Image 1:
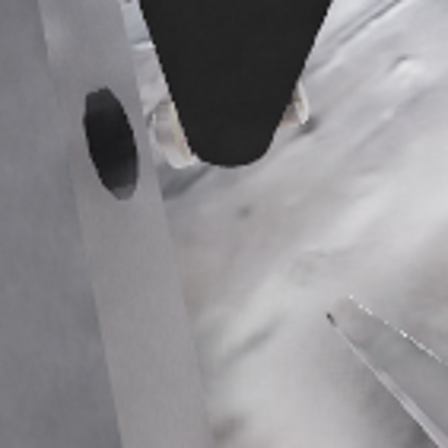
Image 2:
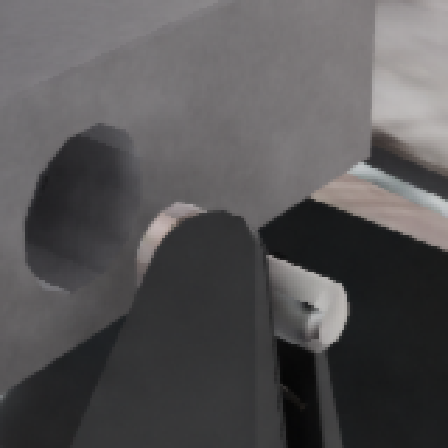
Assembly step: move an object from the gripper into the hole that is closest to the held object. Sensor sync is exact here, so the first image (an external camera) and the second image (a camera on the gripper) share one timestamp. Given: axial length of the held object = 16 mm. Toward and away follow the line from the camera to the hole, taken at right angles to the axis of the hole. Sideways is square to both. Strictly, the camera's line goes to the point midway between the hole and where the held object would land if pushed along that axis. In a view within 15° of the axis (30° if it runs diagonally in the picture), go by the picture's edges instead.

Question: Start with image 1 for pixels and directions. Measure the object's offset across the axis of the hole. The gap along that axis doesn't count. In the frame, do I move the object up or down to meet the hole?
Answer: up
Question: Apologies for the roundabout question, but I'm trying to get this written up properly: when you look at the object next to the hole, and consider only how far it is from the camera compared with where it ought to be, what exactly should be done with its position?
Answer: Move it farther from the camera
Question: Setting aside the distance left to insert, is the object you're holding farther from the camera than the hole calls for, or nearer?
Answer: Nearer
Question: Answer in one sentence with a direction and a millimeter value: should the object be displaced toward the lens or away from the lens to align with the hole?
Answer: It should be displaced 2 mm away from the lens.
